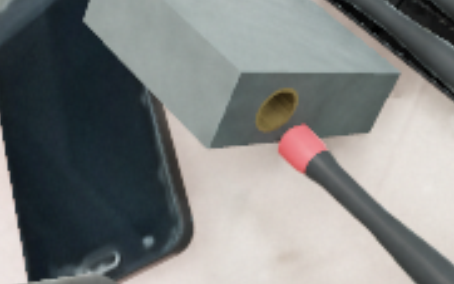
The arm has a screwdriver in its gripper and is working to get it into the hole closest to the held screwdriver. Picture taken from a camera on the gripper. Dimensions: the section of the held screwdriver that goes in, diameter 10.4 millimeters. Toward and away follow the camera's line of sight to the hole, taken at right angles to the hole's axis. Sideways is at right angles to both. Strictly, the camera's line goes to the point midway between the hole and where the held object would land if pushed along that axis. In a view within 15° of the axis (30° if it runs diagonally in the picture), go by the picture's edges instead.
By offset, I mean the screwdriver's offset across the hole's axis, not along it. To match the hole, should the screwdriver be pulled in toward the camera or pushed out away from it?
Pulled in
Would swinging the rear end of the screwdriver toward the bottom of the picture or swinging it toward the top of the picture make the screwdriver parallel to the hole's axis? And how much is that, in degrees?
0°
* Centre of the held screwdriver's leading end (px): [291, 139]
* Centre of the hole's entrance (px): [277, 110]
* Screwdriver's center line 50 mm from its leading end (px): [424, 264]
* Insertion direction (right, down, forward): [-0.67, -0.60, 0.43]
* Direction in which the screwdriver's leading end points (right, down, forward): [-0.67, -0.60, 0.43]
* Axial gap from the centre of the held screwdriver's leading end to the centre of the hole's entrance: 3.5 mm
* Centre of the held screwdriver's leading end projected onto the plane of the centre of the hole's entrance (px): [283, 131]
